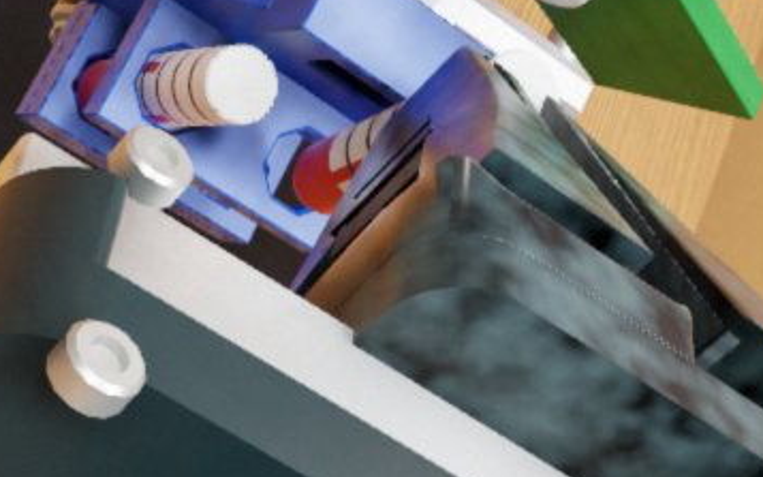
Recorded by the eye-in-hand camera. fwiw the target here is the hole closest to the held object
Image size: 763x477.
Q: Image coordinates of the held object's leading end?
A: (317, 183)

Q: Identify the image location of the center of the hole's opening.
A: (302, 170)

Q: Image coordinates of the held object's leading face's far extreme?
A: (345, 184)

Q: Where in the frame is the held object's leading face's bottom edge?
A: (319, 215)

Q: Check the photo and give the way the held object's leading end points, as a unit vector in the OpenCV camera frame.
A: [-0.48, 0.22, 0.85]

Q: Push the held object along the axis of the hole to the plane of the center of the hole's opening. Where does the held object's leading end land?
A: (284, 182)

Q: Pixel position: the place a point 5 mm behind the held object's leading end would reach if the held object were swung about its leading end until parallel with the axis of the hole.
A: (336, 184)

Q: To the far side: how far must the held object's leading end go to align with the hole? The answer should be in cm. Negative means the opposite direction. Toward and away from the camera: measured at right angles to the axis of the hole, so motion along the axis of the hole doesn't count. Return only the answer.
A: 0.26

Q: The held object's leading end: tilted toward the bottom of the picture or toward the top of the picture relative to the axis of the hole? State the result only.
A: Down

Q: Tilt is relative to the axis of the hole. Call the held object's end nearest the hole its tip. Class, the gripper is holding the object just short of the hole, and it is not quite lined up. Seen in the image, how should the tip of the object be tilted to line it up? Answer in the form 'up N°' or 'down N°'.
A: up 13°
